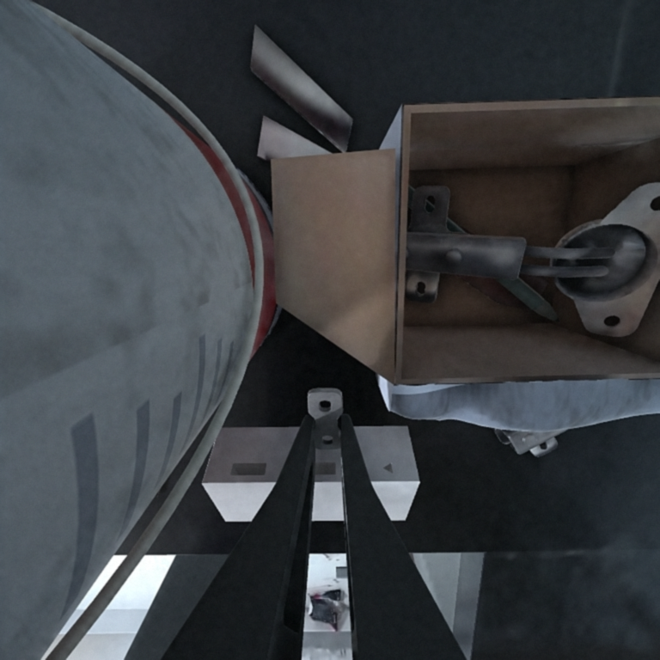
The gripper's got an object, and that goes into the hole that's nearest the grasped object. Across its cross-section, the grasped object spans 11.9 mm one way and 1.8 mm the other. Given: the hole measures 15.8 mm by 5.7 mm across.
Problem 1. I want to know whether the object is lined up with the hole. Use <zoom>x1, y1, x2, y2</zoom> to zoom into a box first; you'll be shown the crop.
<zoom>270, 380, 410, 520</zoom>
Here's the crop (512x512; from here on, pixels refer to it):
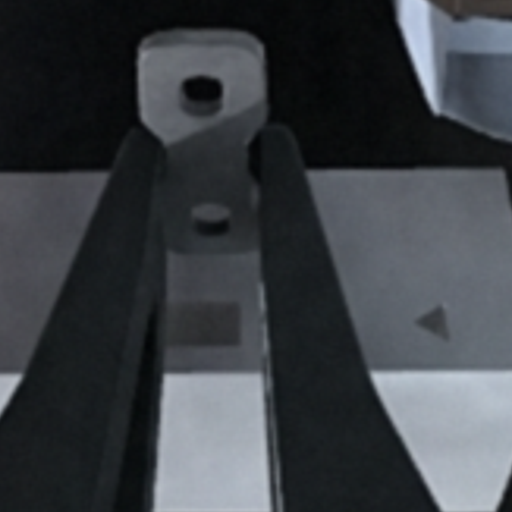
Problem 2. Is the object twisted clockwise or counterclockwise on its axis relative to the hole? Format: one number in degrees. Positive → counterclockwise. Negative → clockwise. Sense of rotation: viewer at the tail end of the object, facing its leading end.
-1
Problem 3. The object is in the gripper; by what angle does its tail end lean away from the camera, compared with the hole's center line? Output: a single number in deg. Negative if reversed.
-3
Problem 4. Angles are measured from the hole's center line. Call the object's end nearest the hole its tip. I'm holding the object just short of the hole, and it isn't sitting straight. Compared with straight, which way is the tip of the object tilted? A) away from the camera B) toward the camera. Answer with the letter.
A
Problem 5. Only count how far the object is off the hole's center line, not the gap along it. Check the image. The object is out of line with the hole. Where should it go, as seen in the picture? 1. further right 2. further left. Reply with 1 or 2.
2
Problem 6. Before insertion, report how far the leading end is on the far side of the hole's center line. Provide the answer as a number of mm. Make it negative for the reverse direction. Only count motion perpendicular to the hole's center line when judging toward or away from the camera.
-3.1
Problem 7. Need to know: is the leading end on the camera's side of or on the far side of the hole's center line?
camera's side
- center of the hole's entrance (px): x=178, y=324
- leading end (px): x=213, y=249
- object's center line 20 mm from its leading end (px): x=207, y=152
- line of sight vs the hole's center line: 26°
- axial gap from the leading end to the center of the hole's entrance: 23.2 mm
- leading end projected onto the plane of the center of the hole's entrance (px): x=217, y=346
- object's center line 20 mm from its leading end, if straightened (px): x=209, y=144
